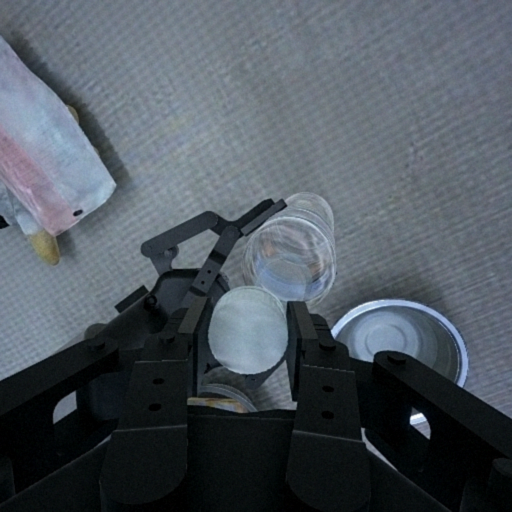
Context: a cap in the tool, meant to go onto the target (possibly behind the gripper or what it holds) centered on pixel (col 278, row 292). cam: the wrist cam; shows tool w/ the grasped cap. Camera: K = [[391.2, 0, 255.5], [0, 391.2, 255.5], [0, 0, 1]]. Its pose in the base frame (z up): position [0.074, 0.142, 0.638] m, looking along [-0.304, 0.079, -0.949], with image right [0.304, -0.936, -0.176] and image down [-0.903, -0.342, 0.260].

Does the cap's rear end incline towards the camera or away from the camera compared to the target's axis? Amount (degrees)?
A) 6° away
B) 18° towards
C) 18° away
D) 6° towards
D

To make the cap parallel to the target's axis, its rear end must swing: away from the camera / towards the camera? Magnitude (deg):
away, 6°

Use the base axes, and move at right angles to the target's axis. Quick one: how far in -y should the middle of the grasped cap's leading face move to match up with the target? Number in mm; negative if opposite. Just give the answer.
7.5

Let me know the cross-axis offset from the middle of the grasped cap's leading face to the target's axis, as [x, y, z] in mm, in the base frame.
[1.8, -7.5, 0.0]

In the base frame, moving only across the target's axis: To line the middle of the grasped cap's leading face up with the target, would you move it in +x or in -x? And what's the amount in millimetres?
+x, 1.8 mm

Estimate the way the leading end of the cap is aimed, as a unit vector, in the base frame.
[-0.10, 0.13, -0.99]

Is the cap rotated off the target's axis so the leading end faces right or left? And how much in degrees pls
left, 7°

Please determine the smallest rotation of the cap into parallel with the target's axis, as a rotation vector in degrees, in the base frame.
[-7, -6, 0]

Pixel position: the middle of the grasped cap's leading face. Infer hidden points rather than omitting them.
(249, 321)

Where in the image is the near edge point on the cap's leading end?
(262, 287)

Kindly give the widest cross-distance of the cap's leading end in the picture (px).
74 px

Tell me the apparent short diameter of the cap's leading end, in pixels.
71 px

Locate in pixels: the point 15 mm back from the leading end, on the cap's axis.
(247, 337)

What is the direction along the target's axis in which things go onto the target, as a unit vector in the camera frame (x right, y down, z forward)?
[0.18, -0.26, 0.95]

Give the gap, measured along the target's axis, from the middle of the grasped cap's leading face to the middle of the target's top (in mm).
37.5 mm

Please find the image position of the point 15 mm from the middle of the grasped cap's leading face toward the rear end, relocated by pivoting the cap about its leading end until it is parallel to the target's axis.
(241, 338)

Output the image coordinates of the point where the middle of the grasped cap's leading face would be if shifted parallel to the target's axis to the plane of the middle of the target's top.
(263, 290)

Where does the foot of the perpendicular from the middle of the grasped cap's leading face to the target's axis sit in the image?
(267, 324)

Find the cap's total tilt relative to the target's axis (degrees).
9°
